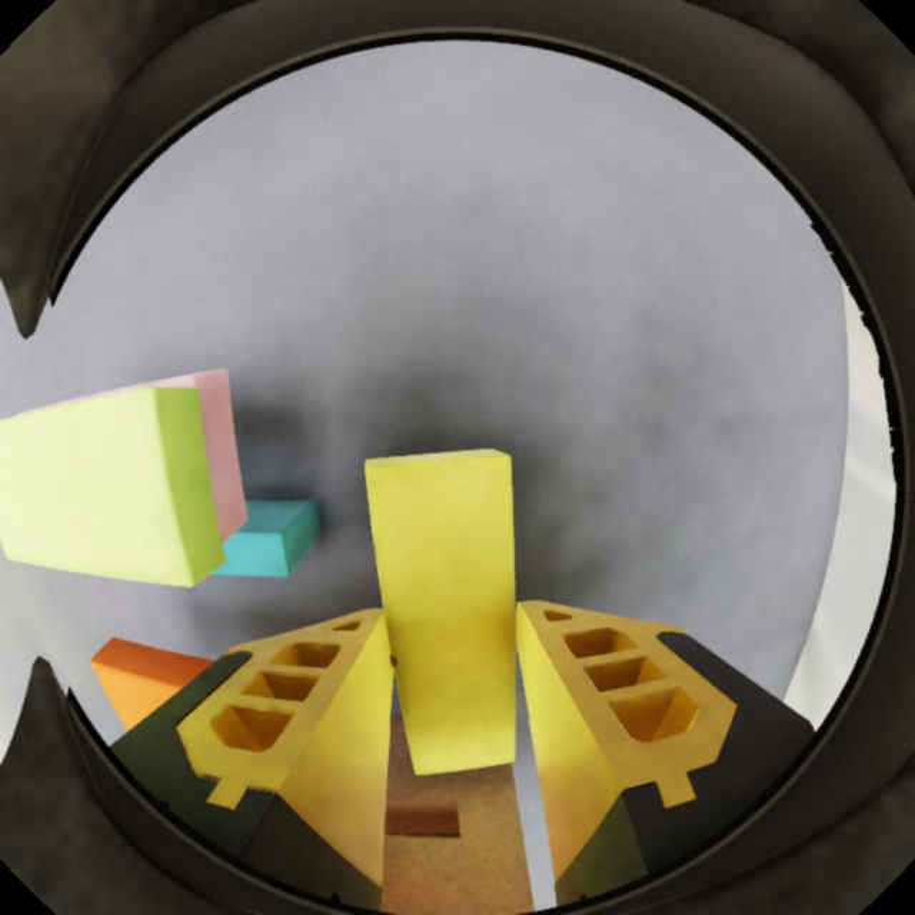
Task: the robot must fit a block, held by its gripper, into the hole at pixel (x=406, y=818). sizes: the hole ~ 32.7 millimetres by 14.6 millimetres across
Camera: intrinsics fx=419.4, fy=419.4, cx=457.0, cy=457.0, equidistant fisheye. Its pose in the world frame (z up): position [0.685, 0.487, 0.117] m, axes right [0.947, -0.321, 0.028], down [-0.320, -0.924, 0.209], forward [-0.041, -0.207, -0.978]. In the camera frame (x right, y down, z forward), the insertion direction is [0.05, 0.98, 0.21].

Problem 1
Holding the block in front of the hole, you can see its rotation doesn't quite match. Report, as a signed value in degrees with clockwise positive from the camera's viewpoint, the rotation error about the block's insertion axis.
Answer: -9 degrees
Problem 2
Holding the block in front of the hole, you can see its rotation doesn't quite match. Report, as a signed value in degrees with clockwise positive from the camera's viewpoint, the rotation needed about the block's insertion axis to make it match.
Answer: +9 degrees
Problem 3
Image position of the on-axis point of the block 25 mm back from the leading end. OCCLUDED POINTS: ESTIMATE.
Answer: (456, 703)
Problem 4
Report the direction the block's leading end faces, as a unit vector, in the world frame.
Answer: [-0.26, -0.96, 0.05]
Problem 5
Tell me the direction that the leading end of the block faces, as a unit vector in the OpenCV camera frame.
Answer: [0.07, 0.98, 0.16]
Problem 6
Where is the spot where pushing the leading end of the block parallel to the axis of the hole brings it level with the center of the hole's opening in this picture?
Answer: (464, 785)
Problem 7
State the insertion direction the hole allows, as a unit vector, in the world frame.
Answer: [-0.27, -0.96, 0.00]
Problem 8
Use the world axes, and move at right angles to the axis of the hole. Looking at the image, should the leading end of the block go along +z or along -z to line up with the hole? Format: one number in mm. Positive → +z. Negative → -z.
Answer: 13
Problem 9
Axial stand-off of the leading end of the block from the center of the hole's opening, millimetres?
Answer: 16 mm
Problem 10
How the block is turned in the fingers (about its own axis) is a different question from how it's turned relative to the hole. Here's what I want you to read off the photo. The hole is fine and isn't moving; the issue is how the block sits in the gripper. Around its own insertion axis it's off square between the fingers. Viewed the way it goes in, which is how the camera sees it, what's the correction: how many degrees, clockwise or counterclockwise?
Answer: 9 degrees clockwise
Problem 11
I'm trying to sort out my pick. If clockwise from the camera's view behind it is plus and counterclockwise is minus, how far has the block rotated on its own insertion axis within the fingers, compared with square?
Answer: -9°
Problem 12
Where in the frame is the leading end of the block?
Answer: (461, 759)
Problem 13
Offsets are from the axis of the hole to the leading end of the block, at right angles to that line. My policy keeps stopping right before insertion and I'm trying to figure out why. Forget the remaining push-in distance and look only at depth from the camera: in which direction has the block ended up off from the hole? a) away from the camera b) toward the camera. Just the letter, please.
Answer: a
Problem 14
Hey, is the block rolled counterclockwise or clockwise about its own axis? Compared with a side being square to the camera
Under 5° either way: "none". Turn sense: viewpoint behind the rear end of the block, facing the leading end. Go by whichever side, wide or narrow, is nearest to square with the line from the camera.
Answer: counterclockwise
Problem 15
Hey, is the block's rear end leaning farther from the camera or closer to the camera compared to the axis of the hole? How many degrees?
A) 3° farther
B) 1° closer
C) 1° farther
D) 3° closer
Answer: A
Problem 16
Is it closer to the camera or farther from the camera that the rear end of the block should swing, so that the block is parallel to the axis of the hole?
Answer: closer
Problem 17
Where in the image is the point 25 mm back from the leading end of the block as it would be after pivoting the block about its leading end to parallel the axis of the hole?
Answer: (457, 706)
